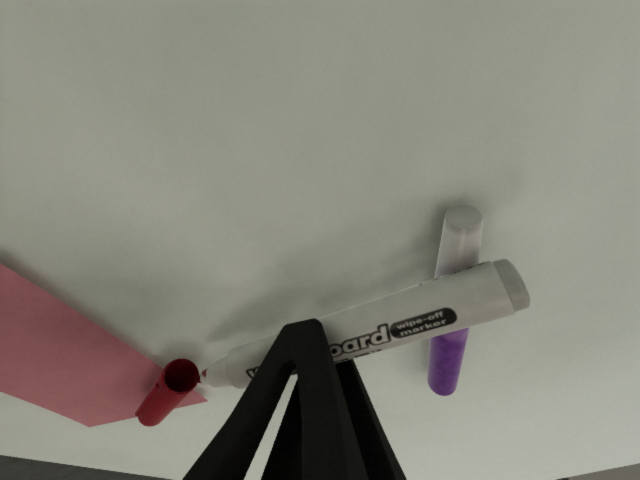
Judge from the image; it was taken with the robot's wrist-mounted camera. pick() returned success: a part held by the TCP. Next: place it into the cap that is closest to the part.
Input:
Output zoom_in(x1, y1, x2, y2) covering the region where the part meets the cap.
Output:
zoom_in(150, 340, 270, 460)
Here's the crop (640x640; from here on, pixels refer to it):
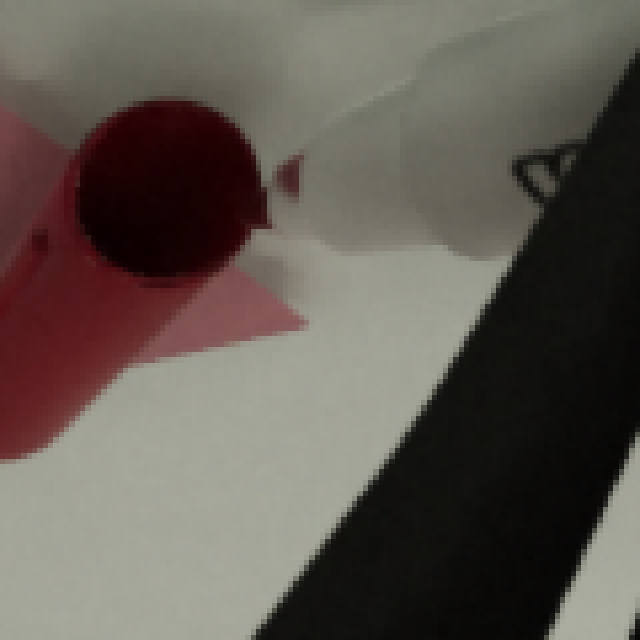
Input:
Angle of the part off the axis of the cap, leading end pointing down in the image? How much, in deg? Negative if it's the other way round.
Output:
-2
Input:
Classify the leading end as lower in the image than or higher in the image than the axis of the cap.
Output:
Lower
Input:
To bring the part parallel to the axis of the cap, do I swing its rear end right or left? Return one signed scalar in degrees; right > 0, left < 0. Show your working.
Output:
Leading end at (239, 216)
30 mm back along its center line: (528, 129)
If it were straight, that would be at (391, 44)
The difference has a component of 164.6 px right
At about 13.34 px/mm, that's 164.6 / 13.34 = 12.3 mm
Its rear end leans asin(12.3 / 30) = 24° that way, so its leading end points left
Answer: -24
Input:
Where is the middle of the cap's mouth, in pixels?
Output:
(167, 189)
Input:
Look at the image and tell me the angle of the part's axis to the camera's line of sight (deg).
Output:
42
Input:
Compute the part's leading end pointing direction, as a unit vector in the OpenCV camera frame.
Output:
[-0.86, 0.38, 0.36]
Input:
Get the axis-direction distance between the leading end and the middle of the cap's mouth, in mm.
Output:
3.9
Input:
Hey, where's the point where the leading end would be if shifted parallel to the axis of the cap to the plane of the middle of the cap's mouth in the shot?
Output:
(222, 236)
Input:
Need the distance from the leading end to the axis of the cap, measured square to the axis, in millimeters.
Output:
5.9
